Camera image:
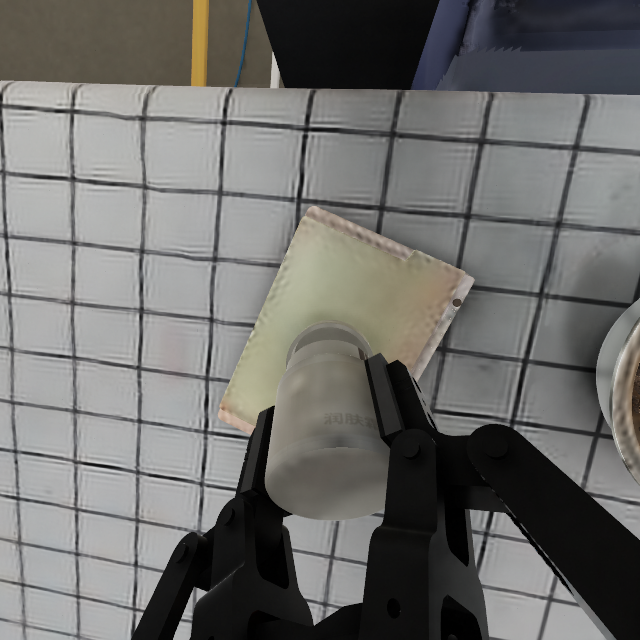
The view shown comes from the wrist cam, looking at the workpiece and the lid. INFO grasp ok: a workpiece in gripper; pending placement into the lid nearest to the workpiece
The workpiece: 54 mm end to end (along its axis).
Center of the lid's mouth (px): [329, 367]
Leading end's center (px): [329, 374]
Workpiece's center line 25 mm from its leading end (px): [331, 416]
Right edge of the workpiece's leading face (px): [371, 377]
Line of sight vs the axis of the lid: 18 degrees
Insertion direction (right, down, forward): [0.09, -0.14, 0.99]
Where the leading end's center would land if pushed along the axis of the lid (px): [330, 367]
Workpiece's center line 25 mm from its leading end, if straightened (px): [325, 394]

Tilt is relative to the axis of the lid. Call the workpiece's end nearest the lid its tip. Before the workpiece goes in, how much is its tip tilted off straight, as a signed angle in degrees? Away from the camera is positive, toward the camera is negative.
-24°

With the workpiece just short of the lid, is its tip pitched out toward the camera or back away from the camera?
Out toward the camera

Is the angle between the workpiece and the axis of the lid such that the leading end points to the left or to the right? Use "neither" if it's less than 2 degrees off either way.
Left
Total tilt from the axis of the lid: 26 degrees
